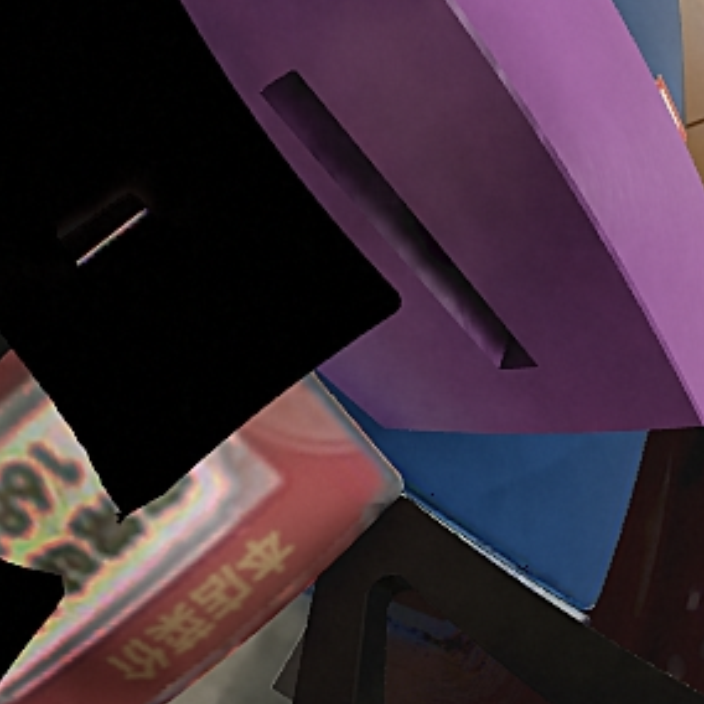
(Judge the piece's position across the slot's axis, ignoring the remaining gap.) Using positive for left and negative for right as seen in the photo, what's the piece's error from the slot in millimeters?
+6.7 mm
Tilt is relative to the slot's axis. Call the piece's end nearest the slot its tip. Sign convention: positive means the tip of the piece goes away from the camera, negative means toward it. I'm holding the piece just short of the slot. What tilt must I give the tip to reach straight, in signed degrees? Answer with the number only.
10
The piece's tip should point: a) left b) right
a
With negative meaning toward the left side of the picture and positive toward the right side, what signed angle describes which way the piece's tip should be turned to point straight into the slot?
-17°
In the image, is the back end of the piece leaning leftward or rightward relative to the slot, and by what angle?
Leftward, 17°
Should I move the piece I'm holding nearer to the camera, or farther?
I should move it nearer.
